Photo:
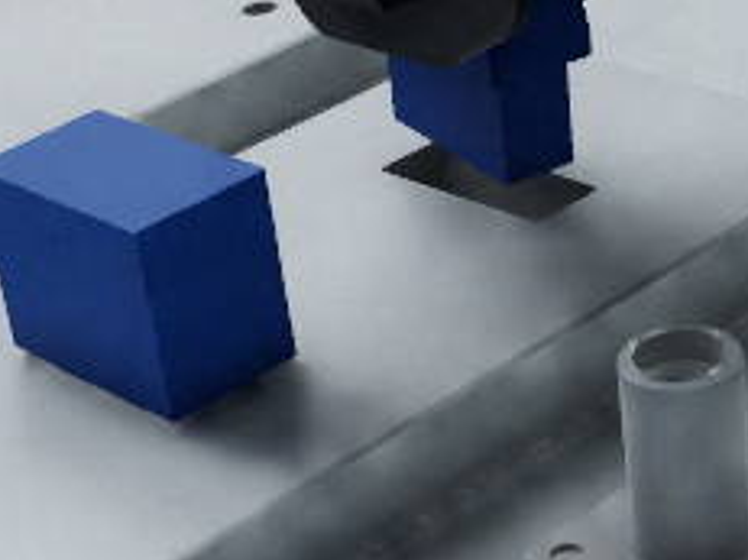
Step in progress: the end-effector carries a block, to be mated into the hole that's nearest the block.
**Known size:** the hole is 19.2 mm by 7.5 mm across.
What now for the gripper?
Turn the block 14° counterclockwise, as seen from its top. Then guide it straight in.
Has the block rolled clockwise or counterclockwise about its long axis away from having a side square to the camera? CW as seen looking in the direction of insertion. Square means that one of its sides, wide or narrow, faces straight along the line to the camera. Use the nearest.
Counterclockwise
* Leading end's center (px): (481, 139)
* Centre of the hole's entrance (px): (487, 177)
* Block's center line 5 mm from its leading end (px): (476, 85)
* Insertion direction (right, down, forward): [0.15, 0.83, 0.53]
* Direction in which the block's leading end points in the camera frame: [0.12, 0.83, 0.54]
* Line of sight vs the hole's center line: 65°
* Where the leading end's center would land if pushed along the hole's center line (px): (486, 178)
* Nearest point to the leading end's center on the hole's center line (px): (482, 138)
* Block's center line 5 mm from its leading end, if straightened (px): (475, 85)
